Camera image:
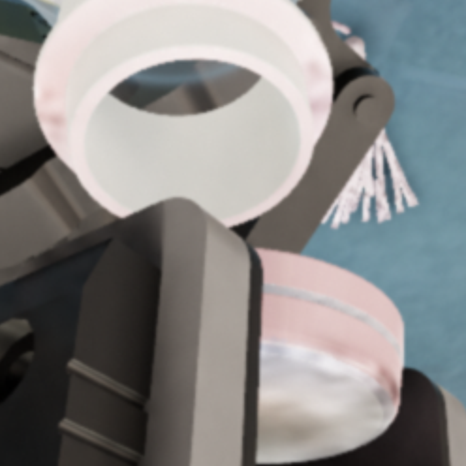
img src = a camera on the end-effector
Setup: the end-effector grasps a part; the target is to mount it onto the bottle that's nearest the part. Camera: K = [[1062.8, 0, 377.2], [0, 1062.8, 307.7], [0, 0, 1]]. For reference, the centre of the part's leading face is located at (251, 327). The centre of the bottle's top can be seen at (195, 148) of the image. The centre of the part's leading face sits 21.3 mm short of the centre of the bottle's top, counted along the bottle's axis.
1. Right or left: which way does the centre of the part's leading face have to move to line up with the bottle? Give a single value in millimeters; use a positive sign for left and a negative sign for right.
2.6
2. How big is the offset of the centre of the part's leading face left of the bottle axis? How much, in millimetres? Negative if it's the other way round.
-2.6
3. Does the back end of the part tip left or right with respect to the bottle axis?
Left
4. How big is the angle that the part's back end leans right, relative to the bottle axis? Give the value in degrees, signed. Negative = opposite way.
-12
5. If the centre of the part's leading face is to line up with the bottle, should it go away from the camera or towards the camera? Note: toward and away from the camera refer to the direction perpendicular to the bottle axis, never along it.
Towards
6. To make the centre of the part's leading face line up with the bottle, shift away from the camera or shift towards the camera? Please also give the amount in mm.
Towards, 3.8 mm
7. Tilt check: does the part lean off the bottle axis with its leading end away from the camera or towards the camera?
Towards
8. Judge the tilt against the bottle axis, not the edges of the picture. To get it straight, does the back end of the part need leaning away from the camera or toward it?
Toward the camera
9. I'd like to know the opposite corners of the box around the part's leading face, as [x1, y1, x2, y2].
[94, 245, 403, 391]
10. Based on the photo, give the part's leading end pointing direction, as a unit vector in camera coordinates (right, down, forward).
[0.02, -0.87, 0.49]
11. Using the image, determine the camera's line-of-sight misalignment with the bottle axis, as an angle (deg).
41 degrees
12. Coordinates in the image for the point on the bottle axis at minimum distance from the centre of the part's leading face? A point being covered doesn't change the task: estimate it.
(218, 306)
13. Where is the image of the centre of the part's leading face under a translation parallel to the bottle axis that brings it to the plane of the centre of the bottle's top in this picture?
(225, 172)
